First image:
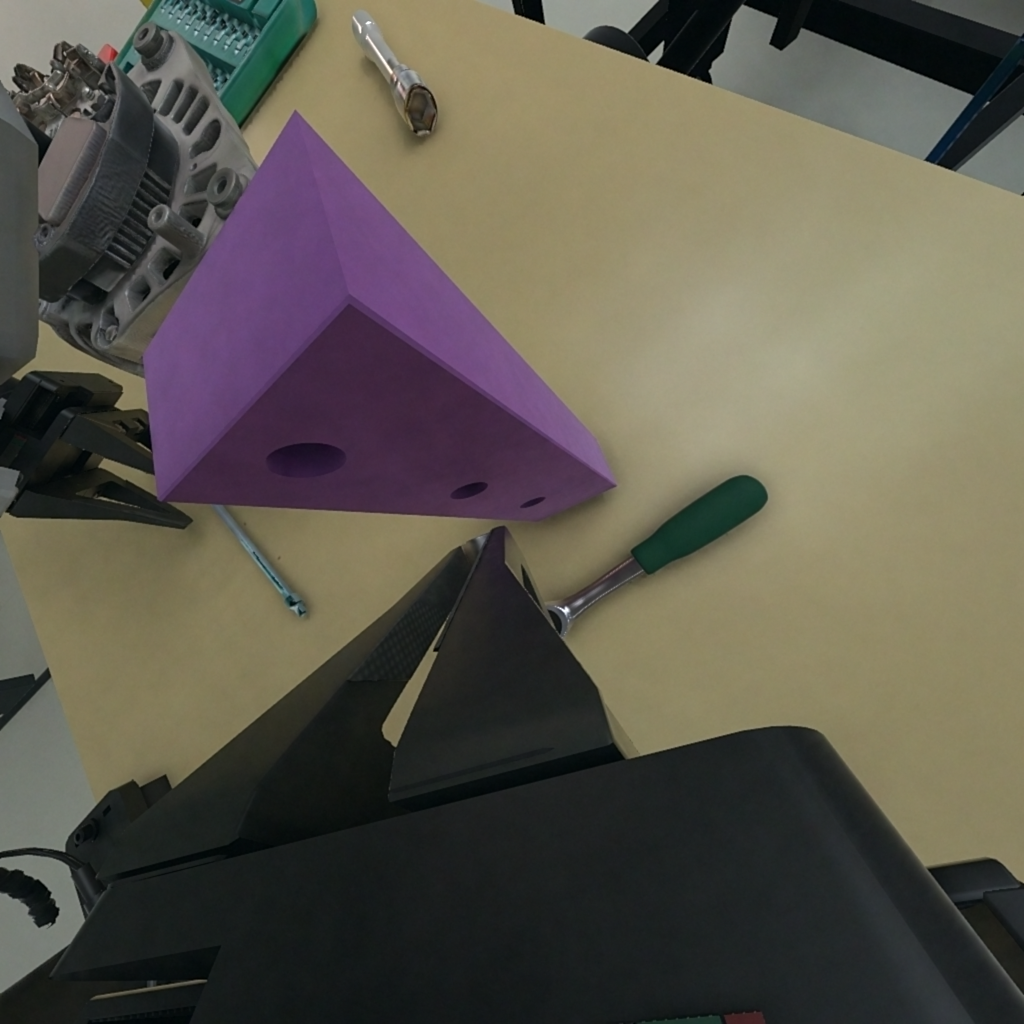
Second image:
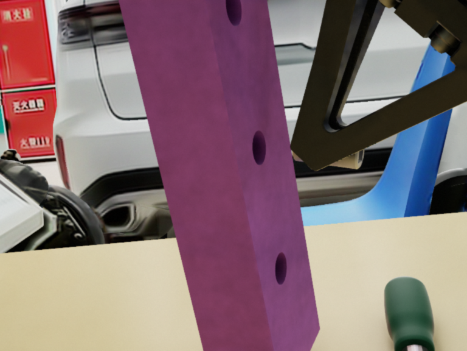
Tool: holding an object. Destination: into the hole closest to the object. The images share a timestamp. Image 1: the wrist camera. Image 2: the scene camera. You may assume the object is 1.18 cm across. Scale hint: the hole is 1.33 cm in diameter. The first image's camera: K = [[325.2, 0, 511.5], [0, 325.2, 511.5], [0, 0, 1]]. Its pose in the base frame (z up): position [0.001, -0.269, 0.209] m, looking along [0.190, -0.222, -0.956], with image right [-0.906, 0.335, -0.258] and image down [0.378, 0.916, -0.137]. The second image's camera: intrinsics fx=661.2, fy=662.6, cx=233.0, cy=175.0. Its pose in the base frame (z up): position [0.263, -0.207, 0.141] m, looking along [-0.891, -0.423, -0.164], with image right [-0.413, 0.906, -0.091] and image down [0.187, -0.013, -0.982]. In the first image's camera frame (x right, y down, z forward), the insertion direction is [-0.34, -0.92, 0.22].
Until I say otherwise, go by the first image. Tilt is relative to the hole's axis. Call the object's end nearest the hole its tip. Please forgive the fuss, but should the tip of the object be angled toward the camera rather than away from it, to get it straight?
No
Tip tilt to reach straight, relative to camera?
8° away from the camera.
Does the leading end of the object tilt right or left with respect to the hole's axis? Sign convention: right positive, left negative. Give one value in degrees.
-3
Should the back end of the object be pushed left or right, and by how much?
Left, 3°
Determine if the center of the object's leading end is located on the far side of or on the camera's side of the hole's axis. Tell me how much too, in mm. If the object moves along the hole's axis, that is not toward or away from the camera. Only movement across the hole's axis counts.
0 mm
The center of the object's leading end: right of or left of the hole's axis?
left
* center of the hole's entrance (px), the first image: [469, 491]
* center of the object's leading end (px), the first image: [477, 537]
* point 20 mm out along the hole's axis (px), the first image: [488, 547]
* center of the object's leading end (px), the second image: [296, 144]
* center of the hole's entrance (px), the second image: [259, 147]
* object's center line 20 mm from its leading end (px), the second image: [350, 151]
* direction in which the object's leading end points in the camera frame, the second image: [-0.91, -0.14, 0.38]
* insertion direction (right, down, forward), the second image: [-0.91, 0.01, 0.42]
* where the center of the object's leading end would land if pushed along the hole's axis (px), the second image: [257, 146]
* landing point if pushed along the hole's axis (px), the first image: [462, 492]
